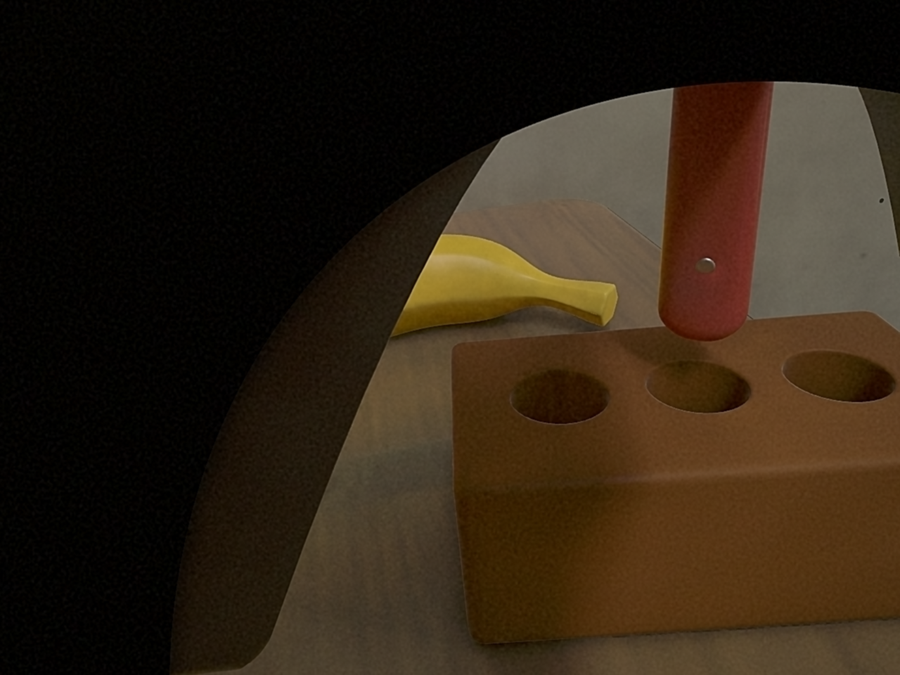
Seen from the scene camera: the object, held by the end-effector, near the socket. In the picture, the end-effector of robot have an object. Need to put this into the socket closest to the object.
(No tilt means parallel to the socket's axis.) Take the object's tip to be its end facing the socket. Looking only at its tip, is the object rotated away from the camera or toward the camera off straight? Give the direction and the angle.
Away from the camera, 6°

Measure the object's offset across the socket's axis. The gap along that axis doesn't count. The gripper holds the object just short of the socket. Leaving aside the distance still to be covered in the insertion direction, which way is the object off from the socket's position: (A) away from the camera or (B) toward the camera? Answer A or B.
A
